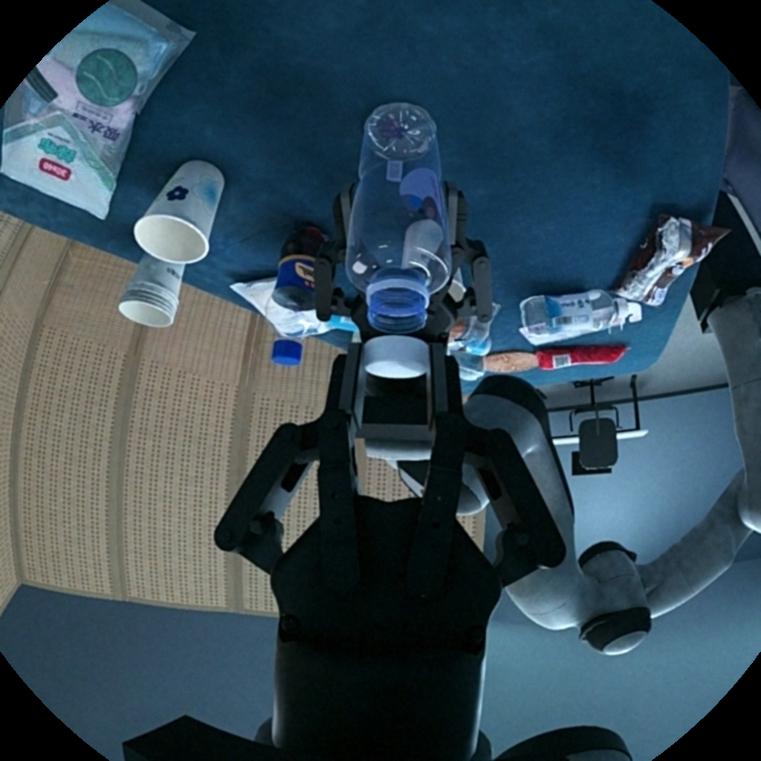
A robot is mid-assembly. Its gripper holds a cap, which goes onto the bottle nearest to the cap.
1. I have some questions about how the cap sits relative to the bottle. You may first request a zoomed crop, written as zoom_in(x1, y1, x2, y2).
zoom_in(330, 290, 440, 400)
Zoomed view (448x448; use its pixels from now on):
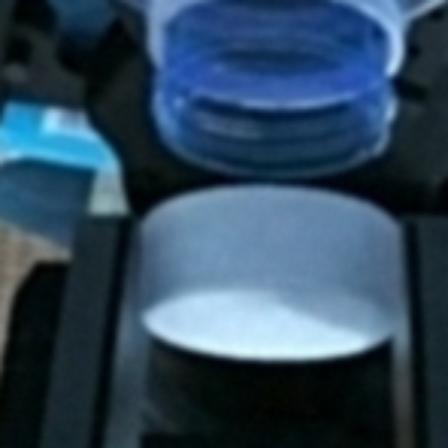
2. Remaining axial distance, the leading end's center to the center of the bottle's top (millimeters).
10.6 mm
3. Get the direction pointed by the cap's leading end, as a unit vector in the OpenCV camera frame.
[0.05, -0.97, 0.24]
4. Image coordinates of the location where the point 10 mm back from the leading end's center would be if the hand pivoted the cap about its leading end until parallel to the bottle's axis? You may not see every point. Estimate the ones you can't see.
(269, 312)
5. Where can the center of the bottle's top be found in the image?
(273, 133)
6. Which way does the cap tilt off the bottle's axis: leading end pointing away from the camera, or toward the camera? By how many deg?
toward, 1 deg
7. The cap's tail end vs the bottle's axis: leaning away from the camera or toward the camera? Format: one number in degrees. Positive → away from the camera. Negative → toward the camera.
1
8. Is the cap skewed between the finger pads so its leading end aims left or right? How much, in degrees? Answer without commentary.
0 deg
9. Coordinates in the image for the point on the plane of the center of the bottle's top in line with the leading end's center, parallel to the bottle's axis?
(274, 154)
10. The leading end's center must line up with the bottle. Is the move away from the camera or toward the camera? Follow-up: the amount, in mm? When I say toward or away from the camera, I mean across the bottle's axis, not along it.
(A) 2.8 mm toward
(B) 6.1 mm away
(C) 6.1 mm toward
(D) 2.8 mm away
C
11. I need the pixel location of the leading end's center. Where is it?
(272, 233)
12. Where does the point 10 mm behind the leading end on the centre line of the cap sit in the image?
(269, 312)
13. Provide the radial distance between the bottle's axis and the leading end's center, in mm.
6.1 mm
